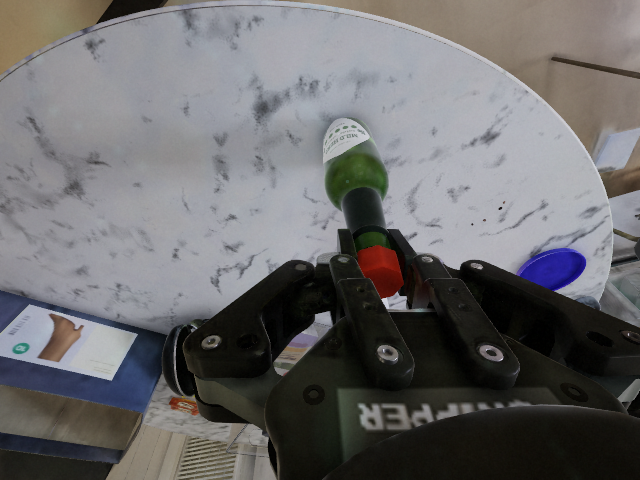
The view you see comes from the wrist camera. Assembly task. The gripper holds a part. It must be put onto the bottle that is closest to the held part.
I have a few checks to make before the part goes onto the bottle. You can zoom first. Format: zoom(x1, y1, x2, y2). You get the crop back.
zoom(310, 210, 410, 310)
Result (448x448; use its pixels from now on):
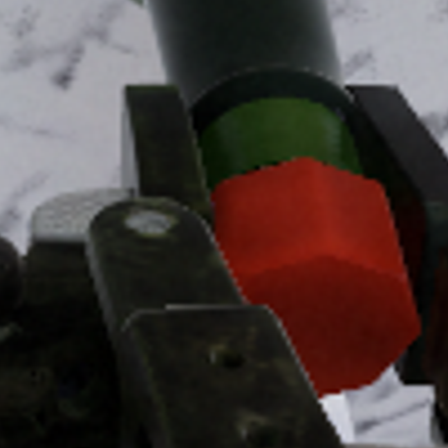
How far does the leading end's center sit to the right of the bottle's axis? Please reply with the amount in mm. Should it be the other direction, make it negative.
-0.1
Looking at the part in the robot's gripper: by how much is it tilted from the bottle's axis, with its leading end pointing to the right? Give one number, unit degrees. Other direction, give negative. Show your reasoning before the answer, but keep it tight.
Leading end at [288, 240]
10 mm back along its center line: [303, 304]
If it were straight, that would be at [303, 304]
The difference has a component of 0.2 px to the right
At about 9.43 px/mm, that's 0.2 / 9.43 = 0.0 mm
Its back end leans asin(0.0 / 10) = 0° that way
Answer: 0
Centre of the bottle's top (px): [286, 225]
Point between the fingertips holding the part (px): [252, 156]
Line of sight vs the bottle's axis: 44°
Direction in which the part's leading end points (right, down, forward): [-0.01, -0.62, 0.78]
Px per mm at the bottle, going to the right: 8.6
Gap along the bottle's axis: 4.8 mm
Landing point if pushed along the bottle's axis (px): [282, 212]
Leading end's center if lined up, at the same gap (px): [292, 253]
